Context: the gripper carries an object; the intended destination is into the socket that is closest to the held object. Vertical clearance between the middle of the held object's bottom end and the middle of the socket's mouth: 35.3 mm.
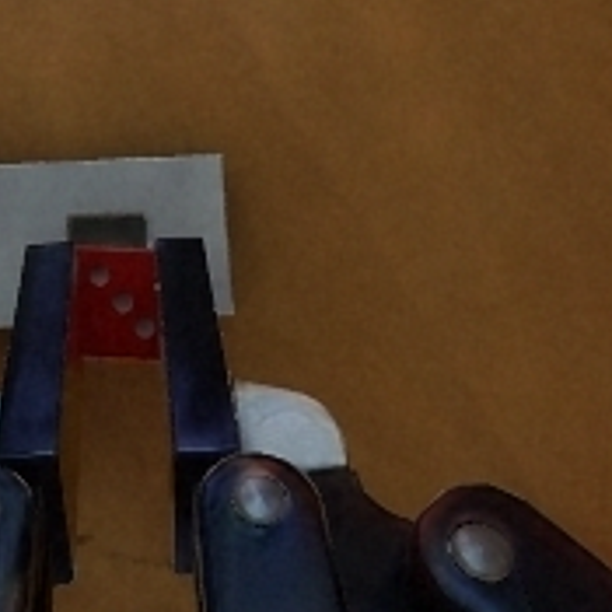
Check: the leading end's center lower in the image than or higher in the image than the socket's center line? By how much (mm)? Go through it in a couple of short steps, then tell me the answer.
Leading end at (125, 312), socket at (107, 253)
Gap along the axis ≈ 35.3 mm
Pushed straight in, it lands at (123, 305)
Its miss has a component of 51.7 px toward the bottom of the picture
Scale that way ≈ 4.94 px/mm
Offset = 51.7 / 4.94 = 10.5 mm
Answer: 10.5 mm lower
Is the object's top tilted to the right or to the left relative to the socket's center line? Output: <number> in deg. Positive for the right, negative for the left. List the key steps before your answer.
Leading end at (125, 312)
10 mm back along its center line: (123, 305)
If it were straight, that would be at (127, 315)
The difference has a component of 3.5 px to the left
At about 6.69 px/mm, that's 3.5 / 6.69 = 0.5 mm
Its top leans asin(0.5 / 10) = 3° that way, so its leading end points to the right
Answer: -3
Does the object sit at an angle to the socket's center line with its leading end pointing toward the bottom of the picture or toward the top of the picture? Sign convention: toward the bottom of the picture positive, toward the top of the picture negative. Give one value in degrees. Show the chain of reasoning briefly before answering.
Leading end at (125, 312)
10 mm back along its center line: (123, 305)
If it were straight, that would be at (127, 315)
The difference has a component of 10.4 px toward the top of the picture
At about 6.92 px/mm, that's 10.4 / 6.92 = 1.5 mm
Its top leans asin(1.5 / 10) = 9° that way, so its leading end points toward the bottom of the picture
Answer: 9
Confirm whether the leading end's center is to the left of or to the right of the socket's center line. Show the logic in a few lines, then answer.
Leading end at (125, 312), socket at (107, 253)
Gap along the axis ≈ 35.3 mm
Pushed straight in, it lands at (123, 305)
Its miss has a component of 15.8 px to the right
Scale that way ≈ 4.82 px/mm
Offset = 15.8 / 4.82 = 3.3 mm
Answer: right
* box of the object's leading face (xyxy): [74, 262, 175, 365]
